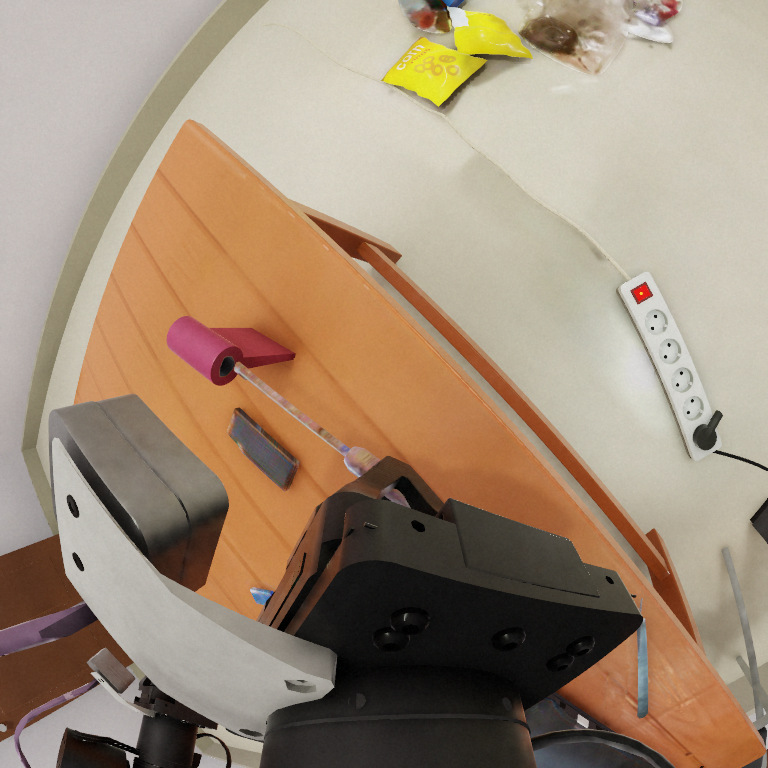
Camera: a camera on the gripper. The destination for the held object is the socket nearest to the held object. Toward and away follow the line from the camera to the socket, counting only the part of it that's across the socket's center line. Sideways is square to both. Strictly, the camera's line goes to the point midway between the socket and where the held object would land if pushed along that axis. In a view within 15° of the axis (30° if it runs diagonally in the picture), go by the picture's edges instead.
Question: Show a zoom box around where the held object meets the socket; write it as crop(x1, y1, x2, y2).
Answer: crop(200, 310, 300, 410)
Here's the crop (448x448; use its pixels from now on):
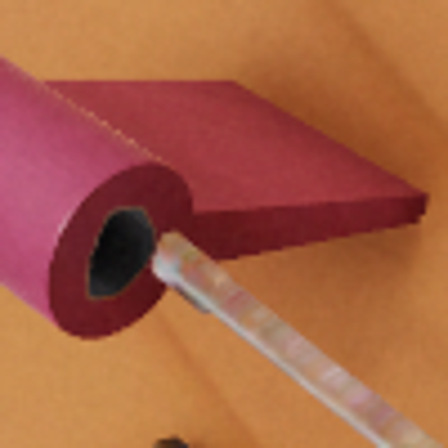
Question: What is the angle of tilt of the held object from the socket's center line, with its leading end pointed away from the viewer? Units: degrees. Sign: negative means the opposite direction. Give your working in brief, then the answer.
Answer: If it were straight, the held object would be seen about 52° from end-on
It's seen about 55° from end-on
Its tail end leans 55 - 52 = 3° away from the viewer, so its leading end points toward the viewer
So: -3
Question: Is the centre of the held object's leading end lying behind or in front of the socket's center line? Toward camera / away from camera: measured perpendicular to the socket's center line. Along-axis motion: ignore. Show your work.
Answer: Leading end at (161, 249), socket at (122, 252)
Gap along the axis ≈ 0.7 mm
Pushed straight in, it lands at (157, 246)
Its miss has a component of 25.5 px away from the viewer
Scale that way ≈ 5.6 px/mm
Offset = 25.5 / 5.6 = 4.6 mm
So: behind
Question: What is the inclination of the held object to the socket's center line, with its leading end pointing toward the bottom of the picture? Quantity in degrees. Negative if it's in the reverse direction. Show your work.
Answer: Leading end at (161, 249)
30 mm back along its center line: (345, 398)
If it were straight, that would be at (352, 377)
The difference has a component of 20.7 px toward the bottom of the picture
At about 9.7 px/mm, that's 20.7 / 9.7 = 2.1 mm
Its tail end leans asin(2.1 / 30) = 4° that way, so its leading end points toward the top of the picture
So: -4
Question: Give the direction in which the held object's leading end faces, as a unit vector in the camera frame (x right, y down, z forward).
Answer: [-0.80, -0.53, 0.28]
